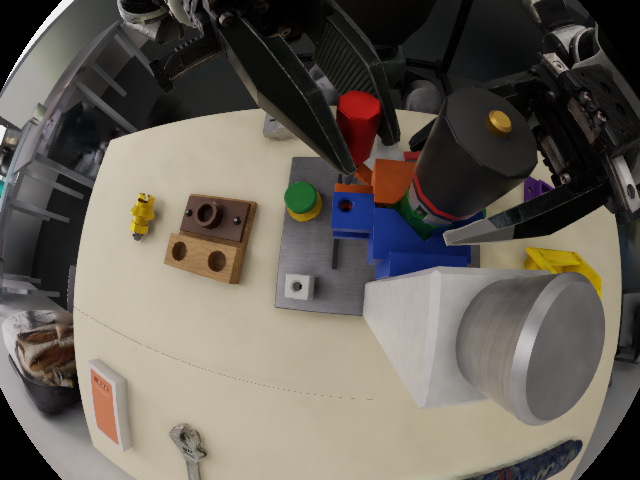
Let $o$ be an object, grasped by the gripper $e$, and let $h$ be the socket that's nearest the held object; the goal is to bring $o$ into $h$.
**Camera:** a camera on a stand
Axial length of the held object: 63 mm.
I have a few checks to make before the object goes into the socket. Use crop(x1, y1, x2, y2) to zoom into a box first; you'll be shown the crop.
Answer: crop(290, 150, 390, 250)
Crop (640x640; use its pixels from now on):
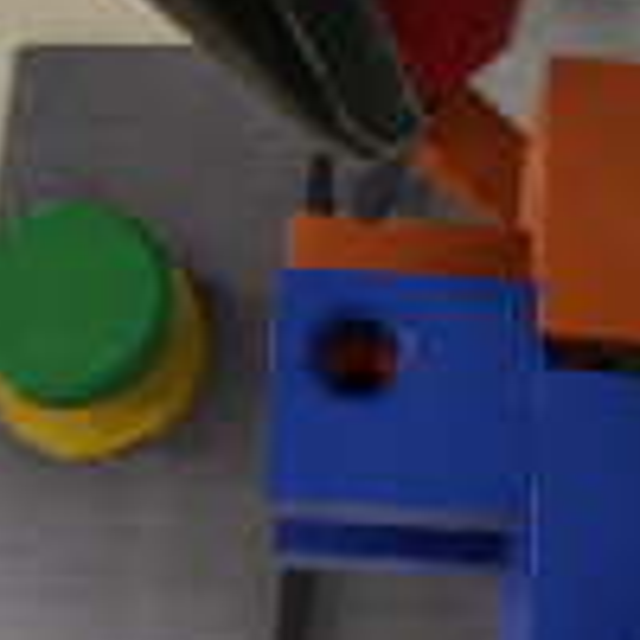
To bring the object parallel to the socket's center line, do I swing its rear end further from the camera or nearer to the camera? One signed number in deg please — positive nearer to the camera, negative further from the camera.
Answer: 1
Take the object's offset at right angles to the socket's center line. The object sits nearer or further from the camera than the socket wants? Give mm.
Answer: Further, 10 mm.
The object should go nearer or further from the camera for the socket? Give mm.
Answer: Nearer, 10 mm.
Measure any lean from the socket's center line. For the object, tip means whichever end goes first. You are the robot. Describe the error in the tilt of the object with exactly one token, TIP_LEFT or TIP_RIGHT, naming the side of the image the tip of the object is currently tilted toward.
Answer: TIP_LEFT
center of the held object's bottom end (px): [364, 213]
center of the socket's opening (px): [358, 351]
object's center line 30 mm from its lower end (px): [395, 30]
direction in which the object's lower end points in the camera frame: [0.03, 0.22, 0.98]
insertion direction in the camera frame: [0.11, 0.19, 0.98]
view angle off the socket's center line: 19°
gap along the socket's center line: 8 mm
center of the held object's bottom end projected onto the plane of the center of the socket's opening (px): [365, 247]
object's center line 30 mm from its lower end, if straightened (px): [363, 39]
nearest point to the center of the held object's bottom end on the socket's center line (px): [358, 322]
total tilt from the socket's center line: 5°
